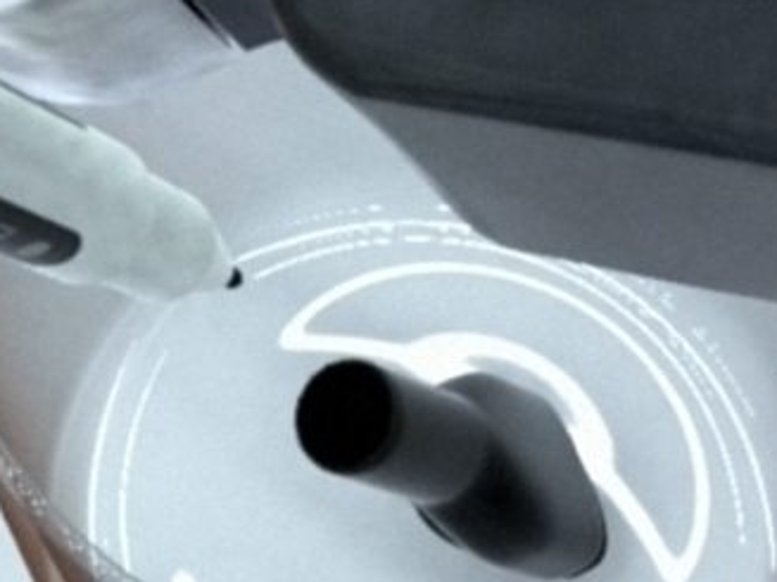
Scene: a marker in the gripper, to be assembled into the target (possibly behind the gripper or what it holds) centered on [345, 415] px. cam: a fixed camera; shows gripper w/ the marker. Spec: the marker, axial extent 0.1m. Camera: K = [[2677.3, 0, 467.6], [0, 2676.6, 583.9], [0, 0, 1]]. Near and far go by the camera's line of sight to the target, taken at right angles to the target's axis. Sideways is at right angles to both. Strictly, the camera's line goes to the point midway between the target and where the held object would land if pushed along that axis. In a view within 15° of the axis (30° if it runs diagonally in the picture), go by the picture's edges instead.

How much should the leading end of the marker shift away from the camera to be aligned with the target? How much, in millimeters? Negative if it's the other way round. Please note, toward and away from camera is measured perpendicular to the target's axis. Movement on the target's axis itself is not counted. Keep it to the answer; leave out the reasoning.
-4

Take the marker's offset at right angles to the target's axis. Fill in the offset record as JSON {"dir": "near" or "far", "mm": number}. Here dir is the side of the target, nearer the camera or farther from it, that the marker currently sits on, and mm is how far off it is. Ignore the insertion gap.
{"dir": "far", "mm": 4}

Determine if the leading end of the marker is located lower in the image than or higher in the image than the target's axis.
Higher

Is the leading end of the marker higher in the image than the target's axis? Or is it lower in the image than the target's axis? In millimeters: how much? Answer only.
7 mm higher

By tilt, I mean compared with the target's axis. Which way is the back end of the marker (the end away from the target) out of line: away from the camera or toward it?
Toward it
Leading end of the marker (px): (243, 283)
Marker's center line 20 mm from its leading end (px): (126, 229)
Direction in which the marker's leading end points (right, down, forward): [0.35, 0.09, 0.93]
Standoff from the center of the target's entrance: 17 mm
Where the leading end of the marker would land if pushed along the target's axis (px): (341, 324)
